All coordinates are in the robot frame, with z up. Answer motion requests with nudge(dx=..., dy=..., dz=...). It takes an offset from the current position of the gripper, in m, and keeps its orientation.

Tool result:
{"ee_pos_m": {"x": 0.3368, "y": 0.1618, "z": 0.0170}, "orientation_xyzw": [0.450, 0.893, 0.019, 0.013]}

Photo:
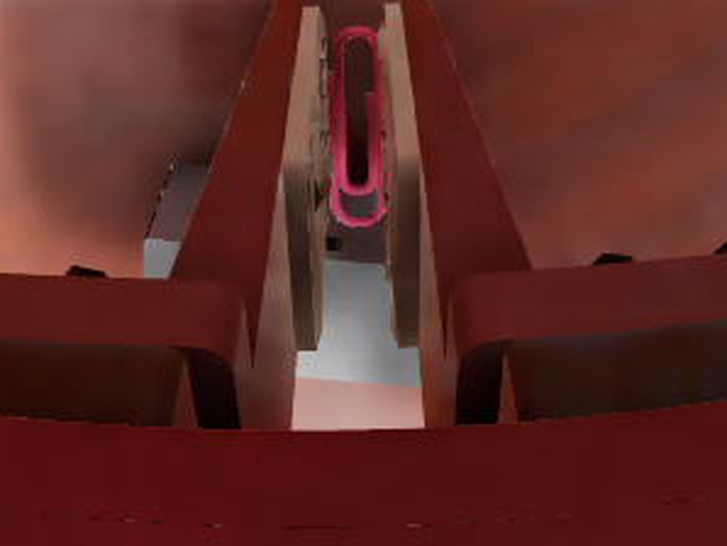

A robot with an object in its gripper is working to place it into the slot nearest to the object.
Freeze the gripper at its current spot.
nudge(dx=0.0000, dy=0.0000, dz=0.0000)
